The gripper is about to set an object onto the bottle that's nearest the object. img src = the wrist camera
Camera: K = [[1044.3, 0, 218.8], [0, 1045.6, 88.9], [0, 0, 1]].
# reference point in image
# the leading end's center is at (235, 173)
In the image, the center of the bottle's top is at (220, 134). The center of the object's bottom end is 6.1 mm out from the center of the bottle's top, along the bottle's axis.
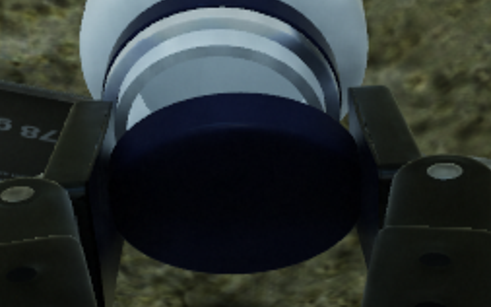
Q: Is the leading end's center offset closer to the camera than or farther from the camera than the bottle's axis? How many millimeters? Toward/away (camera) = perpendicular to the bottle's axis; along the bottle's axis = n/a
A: 2.8 mm farther

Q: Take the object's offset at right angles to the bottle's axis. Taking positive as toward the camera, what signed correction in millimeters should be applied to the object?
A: +2.8 mm

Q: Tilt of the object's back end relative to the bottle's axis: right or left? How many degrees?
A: 2.9° right

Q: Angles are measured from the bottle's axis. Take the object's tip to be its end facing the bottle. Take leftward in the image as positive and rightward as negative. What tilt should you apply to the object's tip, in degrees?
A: -2.9°

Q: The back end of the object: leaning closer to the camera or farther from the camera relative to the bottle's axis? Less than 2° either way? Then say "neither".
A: farther

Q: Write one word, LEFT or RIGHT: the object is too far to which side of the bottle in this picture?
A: RIGHT

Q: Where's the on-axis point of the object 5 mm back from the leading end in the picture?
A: (236, 201)

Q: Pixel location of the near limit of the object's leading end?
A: (239, 90)

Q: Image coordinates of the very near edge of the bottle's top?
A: (222, 44)

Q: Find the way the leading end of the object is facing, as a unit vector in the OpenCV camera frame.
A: [-0.02, -0.76, 0.65]

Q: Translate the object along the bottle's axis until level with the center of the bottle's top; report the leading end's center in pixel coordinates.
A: (235, 148)

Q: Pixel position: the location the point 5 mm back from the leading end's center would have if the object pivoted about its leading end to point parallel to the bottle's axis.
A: (234, 195)

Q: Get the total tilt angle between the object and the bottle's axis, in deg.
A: 14.1
